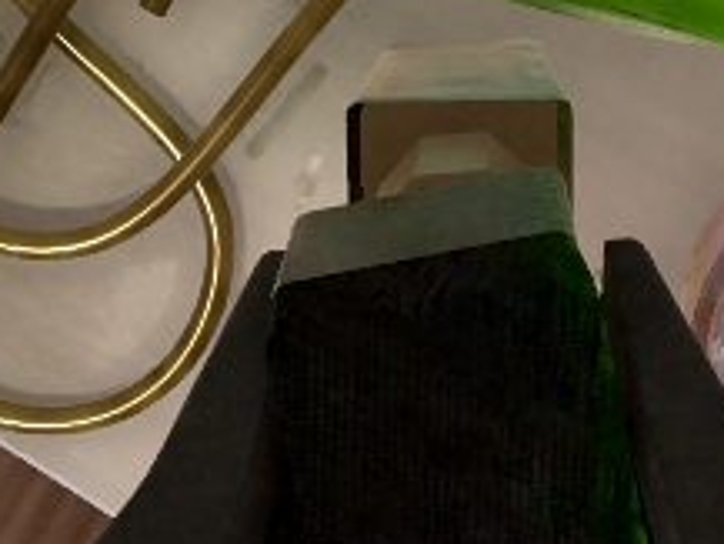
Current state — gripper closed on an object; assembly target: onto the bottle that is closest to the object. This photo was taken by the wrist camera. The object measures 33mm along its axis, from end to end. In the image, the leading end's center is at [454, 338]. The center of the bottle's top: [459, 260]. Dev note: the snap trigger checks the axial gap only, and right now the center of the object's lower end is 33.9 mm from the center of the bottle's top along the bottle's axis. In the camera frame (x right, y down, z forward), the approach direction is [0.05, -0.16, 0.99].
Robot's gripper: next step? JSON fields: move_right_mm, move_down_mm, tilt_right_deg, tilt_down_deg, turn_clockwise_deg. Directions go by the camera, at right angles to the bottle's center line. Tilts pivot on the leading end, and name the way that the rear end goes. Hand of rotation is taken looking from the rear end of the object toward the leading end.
{"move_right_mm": 0.2, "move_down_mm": 0.3, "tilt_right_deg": -1, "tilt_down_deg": 1, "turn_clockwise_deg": 0}
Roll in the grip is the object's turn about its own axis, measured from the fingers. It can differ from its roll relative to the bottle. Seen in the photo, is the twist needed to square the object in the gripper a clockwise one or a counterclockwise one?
It's a clockwise twist.
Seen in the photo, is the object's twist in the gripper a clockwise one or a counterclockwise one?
It's a counterclockwise twist.
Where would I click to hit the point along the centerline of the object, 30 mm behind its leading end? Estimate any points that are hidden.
[457, 440]
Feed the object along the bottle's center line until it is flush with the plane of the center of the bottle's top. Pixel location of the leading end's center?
[457, 258]
